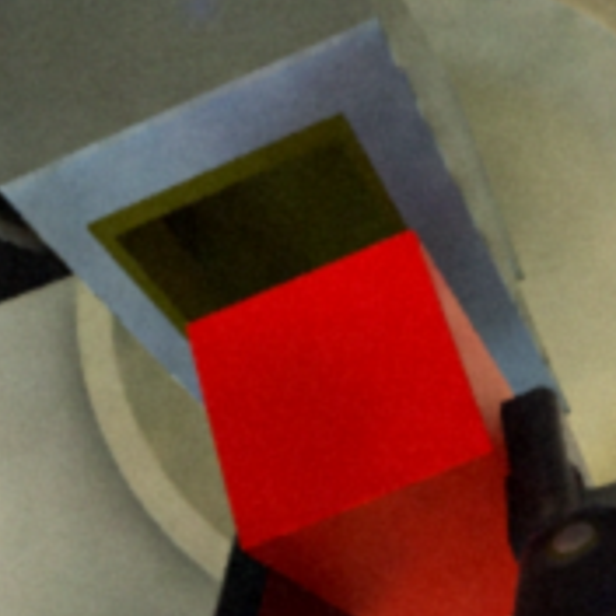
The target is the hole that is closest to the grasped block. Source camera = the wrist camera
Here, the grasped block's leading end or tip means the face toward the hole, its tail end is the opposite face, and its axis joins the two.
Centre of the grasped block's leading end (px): [376, 375]
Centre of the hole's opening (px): [311, 308]
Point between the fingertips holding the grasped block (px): [422, 498]
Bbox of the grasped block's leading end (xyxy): [183, 226, 526, 485]
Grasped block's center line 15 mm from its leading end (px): [409, 474]
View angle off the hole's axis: 55°
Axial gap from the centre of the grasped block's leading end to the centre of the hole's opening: 15 mm
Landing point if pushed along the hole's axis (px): [348, 287]
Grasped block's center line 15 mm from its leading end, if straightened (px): [407, 471]

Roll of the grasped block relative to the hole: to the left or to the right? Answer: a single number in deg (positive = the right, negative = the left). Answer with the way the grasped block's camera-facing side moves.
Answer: -1

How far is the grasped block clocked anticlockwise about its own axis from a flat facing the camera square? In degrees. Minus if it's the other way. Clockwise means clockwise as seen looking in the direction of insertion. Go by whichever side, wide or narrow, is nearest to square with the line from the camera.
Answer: 10

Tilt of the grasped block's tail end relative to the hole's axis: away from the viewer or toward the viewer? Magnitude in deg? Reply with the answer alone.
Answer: Away, 4°

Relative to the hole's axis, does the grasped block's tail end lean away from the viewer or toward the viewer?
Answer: Away

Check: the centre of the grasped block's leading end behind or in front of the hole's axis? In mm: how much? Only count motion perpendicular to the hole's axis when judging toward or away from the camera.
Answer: In front, 2 mm

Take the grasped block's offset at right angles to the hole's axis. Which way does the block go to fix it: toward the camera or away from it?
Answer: Away from the camera, 2 mm.
